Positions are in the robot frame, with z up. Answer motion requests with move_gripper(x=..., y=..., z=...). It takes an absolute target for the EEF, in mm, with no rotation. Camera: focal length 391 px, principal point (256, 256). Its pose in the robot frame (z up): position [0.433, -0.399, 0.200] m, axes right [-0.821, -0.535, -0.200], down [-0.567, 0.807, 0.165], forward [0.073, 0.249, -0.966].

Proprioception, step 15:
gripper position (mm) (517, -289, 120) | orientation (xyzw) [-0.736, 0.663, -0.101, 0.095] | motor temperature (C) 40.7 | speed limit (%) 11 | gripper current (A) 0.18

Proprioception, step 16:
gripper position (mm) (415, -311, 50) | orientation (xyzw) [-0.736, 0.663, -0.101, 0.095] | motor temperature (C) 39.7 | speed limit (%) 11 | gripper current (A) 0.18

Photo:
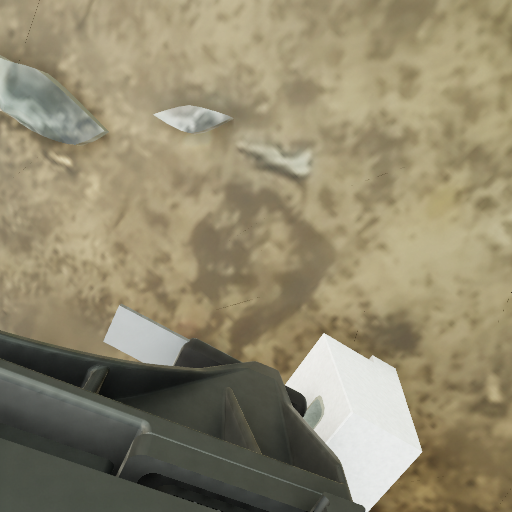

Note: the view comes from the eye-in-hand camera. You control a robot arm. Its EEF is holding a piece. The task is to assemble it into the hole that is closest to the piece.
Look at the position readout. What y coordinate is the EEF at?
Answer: -311 mm
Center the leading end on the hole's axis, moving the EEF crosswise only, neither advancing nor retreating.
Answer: move_gripper(x=414, y=-313, z=53)
